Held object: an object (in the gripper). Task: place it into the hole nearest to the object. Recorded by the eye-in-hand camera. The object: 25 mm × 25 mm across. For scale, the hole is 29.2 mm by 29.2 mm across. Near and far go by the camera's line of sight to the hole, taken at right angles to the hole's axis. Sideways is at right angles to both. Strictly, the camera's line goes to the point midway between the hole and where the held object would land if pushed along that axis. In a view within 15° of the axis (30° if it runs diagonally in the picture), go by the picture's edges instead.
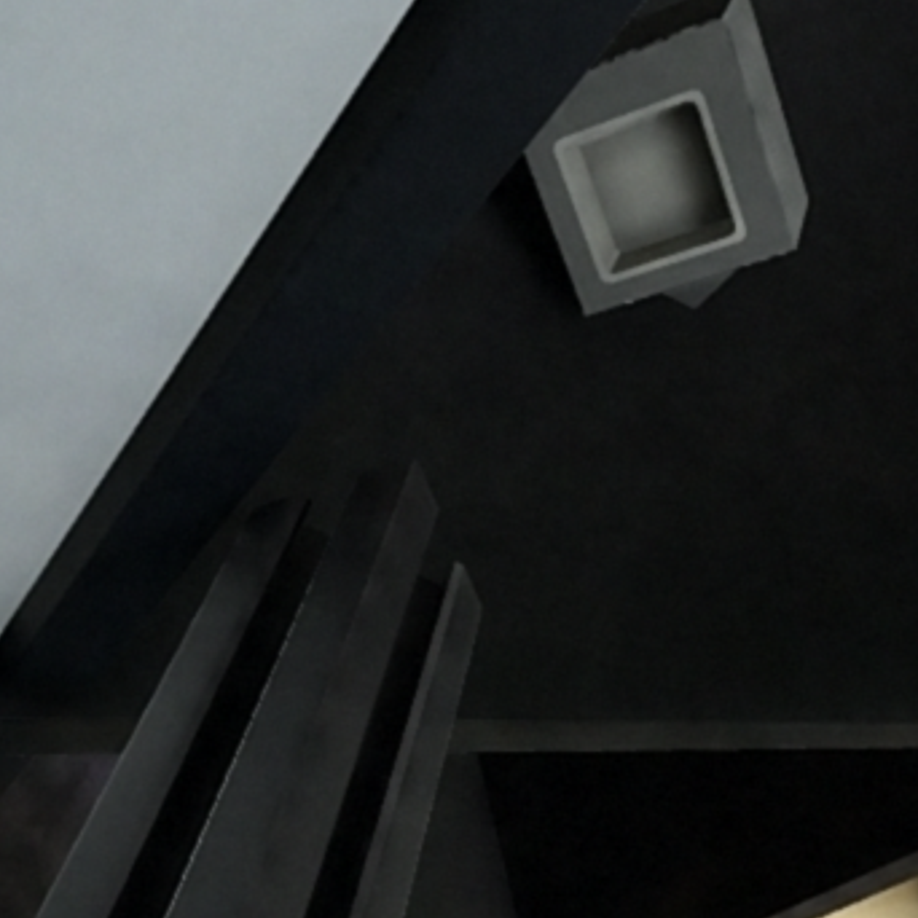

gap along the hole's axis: 162.7 mm
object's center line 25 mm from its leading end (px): (328, 661)
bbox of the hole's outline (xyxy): [561, 97, 738, 276]
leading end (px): (366, 563)
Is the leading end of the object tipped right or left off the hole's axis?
left
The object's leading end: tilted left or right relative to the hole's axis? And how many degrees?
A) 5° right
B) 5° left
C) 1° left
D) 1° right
B
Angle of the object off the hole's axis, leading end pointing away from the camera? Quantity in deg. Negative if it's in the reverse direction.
5
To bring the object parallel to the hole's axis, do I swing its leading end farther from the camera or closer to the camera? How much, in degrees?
5° closer
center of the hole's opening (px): (649, 190)
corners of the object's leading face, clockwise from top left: (246, 510), (415, 455), (485, 615), (322, 660)
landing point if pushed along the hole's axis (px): (593, 168)
